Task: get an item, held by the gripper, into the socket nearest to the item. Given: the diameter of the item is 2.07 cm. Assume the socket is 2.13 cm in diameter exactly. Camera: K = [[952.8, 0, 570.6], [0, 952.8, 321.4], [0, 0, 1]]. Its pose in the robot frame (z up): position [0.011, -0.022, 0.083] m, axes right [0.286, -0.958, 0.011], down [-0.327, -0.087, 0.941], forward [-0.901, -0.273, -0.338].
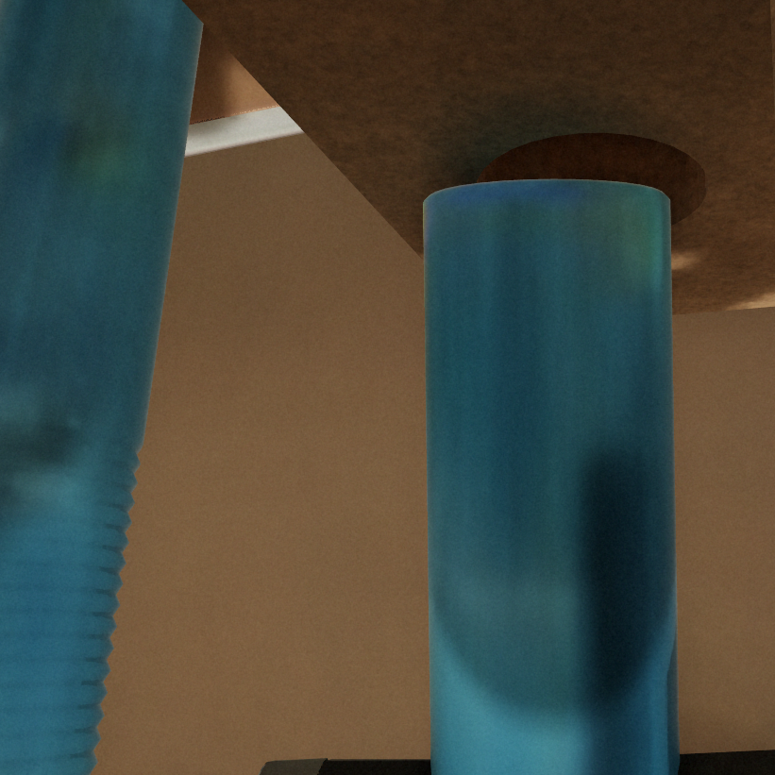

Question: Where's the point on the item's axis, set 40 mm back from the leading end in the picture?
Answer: (554, 673)

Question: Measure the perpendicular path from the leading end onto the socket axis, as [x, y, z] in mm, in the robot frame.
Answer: [-5.2, -5.8, 0.0]

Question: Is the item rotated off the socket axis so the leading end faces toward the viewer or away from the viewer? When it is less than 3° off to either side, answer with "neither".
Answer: Toward

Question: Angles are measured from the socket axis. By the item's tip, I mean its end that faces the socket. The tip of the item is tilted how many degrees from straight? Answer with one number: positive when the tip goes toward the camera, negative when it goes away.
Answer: +19°

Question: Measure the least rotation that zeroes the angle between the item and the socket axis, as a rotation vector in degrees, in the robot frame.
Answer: [-6, 18, 0]

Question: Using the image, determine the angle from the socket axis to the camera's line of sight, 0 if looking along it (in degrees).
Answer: 63°

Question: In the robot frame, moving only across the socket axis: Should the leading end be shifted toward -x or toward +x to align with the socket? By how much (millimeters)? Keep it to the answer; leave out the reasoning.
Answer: -x, 5 mm

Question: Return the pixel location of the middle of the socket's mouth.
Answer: (591, 193)

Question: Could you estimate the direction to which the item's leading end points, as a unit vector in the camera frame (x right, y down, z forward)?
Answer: [-0.02, -1.00, 0.01]

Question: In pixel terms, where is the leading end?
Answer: (546, 197)

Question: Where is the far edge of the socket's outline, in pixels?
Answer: (590, 241)

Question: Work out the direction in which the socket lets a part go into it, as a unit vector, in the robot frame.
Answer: [0.00, 0.00, -1.00]

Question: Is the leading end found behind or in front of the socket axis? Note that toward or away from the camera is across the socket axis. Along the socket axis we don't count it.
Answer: In front

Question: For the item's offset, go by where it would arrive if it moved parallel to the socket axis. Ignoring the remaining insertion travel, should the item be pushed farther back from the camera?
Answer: Yes.

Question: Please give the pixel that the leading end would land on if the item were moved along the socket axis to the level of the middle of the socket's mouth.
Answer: (546, 157)

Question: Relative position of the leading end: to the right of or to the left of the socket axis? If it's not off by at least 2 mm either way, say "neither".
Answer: Left

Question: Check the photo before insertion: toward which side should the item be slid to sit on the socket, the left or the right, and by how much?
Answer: The right, 4 mm
